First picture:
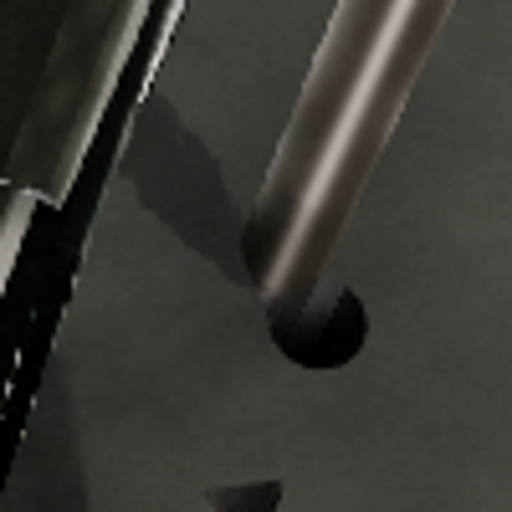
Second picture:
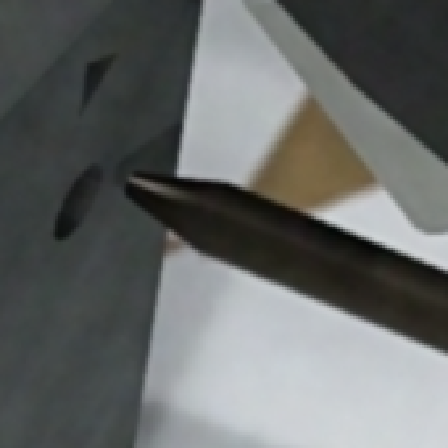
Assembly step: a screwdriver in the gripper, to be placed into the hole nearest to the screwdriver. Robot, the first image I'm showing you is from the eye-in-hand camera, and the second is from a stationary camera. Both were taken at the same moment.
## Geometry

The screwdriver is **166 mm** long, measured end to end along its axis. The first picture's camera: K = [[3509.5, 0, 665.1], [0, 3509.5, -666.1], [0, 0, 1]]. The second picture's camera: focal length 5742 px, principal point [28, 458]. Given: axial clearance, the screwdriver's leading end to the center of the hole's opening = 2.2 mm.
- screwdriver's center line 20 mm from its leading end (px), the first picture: [320, 168]
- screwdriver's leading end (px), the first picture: [269, 283]
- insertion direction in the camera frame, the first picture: [-0.30, 0.65, 0.70]
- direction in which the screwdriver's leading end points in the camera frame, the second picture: [-0.85, -0.37, 0.39]
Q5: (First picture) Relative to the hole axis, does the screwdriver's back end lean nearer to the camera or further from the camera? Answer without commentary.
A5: nearer
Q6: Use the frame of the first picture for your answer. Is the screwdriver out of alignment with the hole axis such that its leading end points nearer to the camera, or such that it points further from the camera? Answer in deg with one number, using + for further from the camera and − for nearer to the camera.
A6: 8
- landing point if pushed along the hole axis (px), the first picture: [262, 299]
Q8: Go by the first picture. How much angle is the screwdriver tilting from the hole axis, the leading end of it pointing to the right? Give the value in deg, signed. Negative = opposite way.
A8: 1
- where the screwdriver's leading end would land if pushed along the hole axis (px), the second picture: [106, 171]
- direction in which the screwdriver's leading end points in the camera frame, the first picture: [-0.24, 0.56, 0.79]
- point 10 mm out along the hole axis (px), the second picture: [192, 264]
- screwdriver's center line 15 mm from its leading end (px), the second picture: [306, 255]
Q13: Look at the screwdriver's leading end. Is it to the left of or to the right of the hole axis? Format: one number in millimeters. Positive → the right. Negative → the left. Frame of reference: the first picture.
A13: -3.8
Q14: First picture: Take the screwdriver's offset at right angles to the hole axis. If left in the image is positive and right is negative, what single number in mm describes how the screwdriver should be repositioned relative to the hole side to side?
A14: -3.8 mm
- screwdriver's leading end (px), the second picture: [131, 184]
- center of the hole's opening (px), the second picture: [78, 201]
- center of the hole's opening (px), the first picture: [317, 321]
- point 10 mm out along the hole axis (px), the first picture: [354, 249]
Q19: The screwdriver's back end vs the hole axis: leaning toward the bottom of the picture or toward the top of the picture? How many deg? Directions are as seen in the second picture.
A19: 6° up
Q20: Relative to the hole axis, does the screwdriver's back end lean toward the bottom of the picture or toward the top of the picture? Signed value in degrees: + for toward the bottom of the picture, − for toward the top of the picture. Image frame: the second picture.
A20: -6
